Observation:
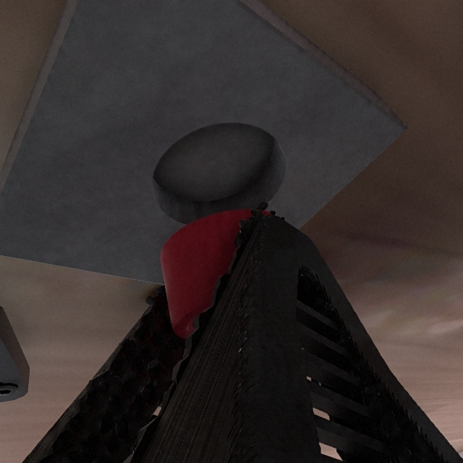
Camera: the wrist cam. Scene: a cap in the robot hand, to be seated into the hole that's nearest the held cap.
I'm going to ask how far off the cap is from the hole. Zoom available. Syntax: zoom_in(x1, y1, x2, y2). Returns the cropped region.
zoom_in(90, 50, 360, 320)
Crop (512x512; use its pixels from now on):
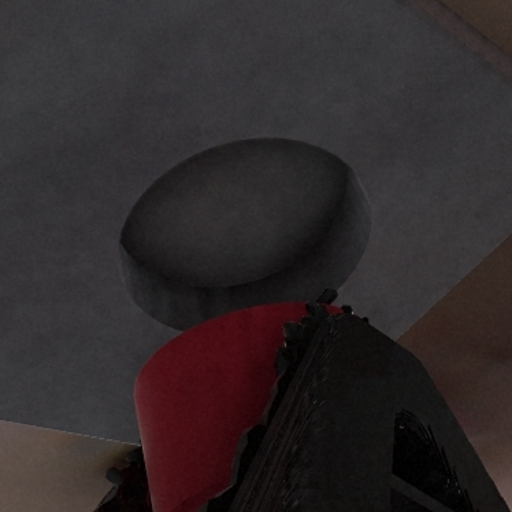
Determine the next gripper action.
Tilt the cap's rear end 10° towards the camera, pivoting on its leading end. Move the cap 0.40 cm right. Then guide it straight in.
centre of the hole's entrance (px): (248, 249)
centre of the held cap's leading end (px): (255, 370)
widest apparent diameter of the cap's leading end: 246 px
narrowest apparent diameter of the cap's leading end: 113 px
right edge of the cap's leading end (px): (372, 337)
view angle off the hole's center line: 44°
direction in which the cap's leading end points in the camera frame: [-0.24, -0.84, 0.48]
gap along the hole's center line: 2.05 cm
